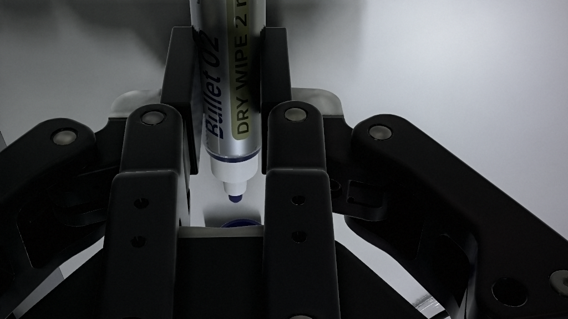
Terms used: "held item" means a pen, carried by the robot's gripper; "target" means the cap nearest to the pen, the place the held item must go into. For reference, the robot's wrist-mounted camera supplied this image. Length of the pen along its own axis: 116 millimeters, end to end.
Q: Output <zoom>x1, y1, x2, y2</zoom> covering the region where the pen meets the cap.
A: <zoom>180, 100, 350, 270</zoom>
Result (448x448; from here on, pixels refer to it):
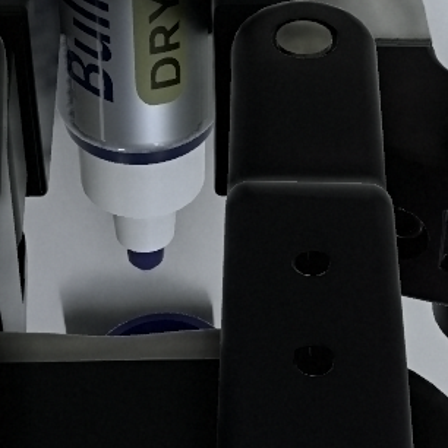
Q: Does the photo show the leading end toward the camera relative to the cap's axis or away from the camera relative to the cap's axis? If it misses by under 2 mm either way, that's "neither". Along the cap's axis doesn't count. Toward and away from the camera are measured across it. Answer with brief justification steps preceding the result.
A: Leading end at [146, 273], cap at [160, 363]
Gap along the axis ≈ 17.0 mm
Pushed straight in, it lands at [159, 365]
Its miss has a component of 2.5 px toward the camera
Scale that way ≈ 5.75 px/mm
Offset = 2.5 / 5.75 = 0.4 mm
Final answer: neither
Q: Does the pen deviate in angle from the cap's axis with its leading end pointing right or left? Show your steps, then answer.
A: Leading end at [146, 273]
30 mm back along its center line: [139, 82]
If it were straight, that would be at [120, 84]
The difference has a component of 19.1 px right
At about 9.01 px/mm, that's 19.1 / 9.01 = 2.1 mm
Its back end leans asin(2.1 / 30) = 4° that way, so its leading end points left
Final answer: left
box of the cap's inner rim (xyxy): [101, 320, 218, 408]
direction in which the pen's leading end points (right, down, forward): [-0.02, 0.75, 0.66]
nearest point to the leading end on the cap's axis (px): [147, 270]
